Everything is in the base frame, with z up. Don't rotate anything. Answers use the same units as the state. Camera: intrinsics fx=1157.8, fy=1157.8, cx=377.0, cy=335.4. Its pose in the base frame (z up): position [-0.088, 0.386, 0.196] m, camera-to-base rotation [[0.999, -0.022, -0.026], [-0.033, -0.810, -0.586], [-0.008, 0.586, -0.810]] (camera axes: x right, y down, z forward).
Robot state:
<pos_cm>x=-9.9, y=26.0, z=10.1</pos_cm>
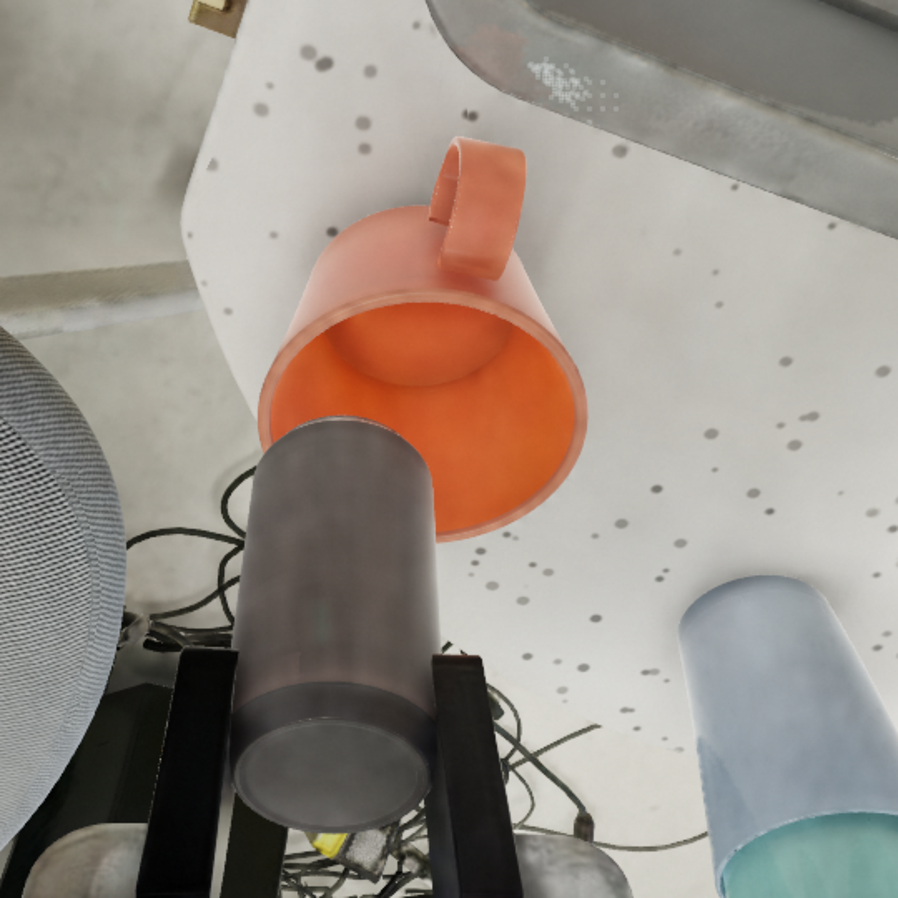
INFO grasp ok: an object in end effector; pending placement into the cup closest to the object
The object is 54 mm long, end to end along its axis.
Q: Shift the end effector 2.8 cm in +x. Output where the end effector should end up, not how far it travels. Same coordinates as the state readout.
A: x=-7.1, y=26.0, z=10.1
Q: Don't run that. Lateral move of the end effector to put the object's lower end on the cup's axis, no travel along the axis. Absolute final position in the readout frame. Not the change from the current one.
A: x=-8.6, y=25.1, z=10.1
